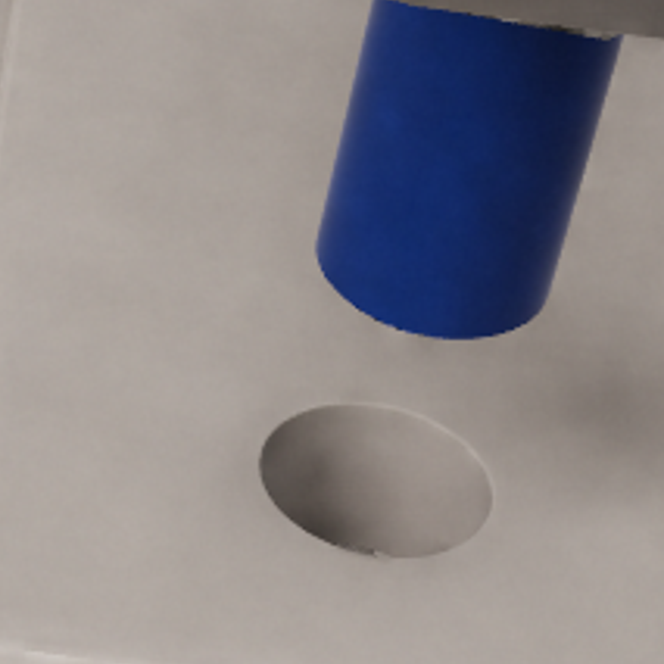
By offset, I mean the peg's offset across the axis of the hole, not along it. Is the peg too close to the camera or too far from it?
Too close

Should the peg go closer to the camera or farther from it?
Farther
